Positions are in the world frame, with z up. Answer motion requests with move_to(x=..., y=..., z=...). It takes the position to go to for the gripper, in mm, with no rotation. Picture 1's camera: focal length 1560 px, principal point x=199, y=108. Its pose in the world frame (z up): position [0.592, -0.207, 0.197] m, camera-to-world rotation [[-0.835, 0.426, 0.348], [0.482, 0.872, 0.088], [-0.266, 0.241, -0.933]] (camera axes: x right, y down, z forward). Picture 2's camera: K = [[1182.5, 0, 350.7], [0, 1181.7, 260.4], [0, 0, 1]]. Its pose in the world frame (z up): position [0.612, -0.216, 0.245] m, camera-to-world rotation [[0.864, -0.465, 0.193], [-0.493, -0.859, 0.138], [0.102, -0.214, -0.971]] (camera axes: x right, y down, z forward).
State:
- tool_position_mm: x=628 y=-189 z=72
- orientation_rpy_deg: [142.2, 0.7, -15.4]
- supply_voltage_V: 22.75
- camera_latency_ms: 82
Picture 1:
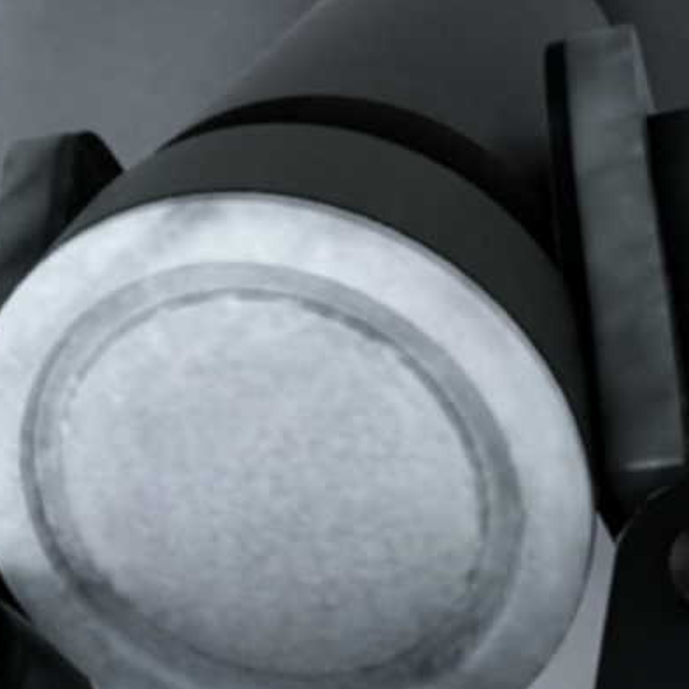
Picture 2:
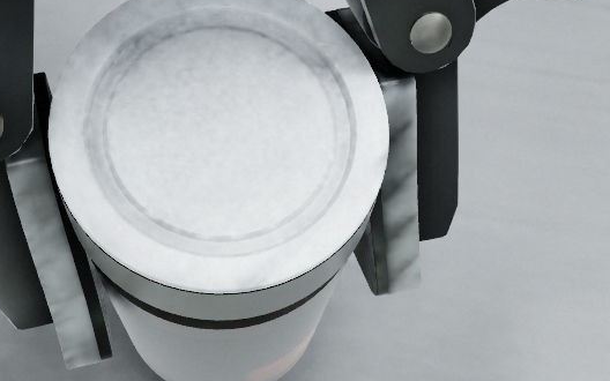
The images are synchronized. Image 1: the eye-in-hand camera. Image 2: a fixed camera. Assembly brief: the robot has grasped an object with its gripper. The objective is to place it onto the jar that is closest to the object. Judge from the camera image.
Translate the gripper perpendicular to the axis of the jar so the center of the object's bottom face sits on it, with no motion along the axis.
move_to(x=628, y=-189, z=72)
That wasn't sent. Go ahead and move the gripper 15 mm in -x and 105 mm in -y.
move_to(x=613, y=-294, z=72)
